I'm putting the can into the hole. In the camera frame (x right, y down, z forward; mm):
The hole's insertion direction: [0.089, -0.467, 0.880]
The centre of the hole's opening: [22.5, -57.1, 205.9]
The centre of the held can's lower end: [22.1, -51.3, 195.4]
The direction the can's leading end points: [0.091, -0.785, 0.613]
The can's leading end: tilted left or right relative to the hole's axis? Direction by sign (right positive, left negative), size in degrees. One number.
0.5
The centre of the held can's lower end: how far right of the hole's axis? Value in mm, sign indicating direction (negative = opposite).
0.7
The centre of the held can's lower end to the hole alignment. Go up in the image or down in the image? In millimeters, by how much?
Up, 0.2 mm
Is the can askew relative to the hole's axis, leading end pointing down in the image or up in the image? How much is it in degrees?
Up, 24.0°
